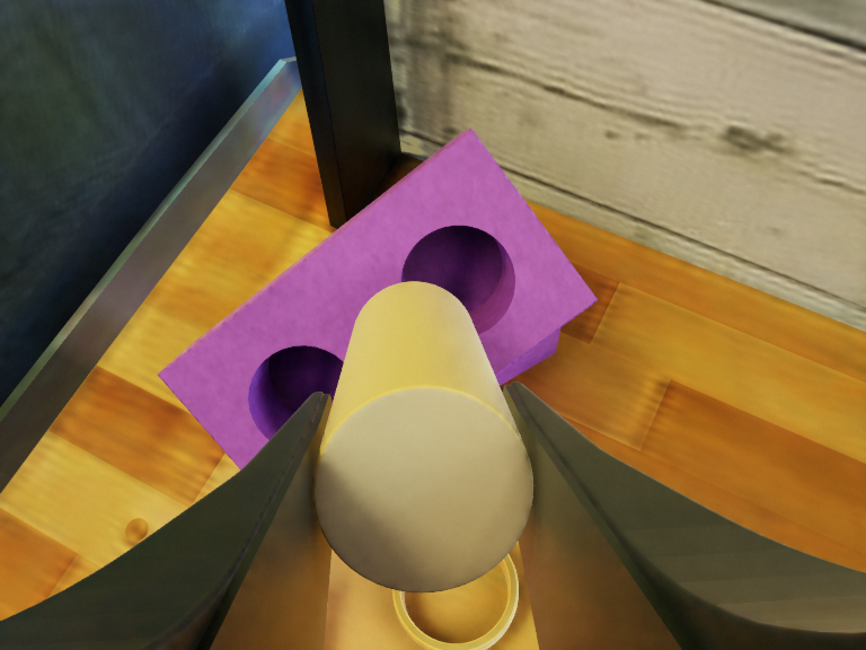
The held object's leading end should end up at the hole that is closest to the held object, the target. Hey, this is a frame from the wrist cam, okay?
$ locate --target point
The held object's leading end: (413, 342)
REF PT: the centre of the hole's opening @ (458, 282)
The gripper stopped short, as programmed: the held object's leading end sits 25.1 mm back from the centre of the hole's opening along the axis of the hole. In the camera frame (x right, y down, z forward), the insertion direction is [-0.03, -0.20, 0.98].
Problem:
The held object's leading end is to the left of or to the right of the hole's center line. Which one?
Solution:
left
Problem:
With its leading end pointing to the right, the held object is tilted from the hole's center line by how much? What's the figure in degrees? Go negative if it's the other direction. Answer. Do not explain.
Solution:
-1
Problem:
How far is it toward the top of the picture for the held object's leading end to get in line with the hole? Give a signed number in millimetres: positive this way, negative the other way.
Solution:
10
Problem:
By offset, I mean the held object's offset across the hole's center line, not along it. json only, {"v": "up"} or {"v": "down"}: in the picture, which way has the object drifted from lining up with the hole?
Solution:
{"v": "down"}
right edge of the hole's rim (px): (515, 282)
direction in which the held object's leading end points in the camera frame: [-0.04, -0.20, 0.98]
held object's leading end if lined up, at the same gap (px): (464, 299)
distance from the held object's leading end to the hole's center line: 16 mm
